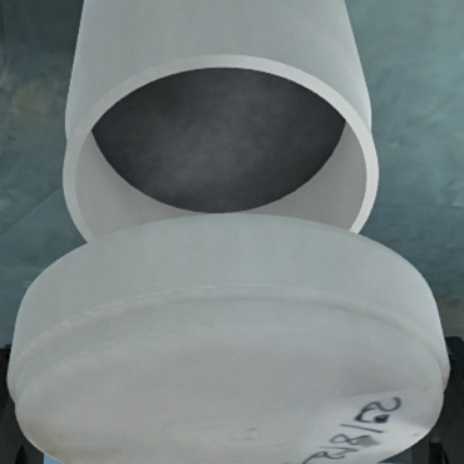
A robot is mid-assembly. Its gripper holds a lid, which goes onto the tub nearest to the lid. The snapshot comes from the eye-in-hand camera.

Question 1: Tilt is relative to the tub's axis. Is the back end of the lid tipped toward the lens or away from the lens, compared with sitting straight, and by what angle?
Away from the lens, 7°

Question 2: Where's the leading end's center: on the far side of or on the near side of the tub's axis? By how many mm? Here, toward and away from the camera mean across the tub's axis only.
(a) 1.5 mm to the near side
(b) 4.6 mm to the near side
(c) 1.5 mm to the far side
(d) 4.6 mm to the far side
d

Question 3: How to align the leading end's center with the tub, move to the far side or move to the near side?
near side
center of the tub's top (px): [222, 199]
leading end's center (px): [228, 339]
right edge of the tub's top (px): [377, 193]
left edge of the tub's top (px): [65, 205]
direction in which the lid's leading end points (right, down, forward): [-0.03, -0.89, 0.45]
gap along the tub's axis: 26.2 mm
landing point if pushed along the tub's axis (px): [223, 218]
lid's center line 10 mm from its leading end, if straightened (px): [230, 395]
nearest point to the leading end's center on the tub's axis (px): [227, 322]
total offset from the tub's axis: 4.6 mm
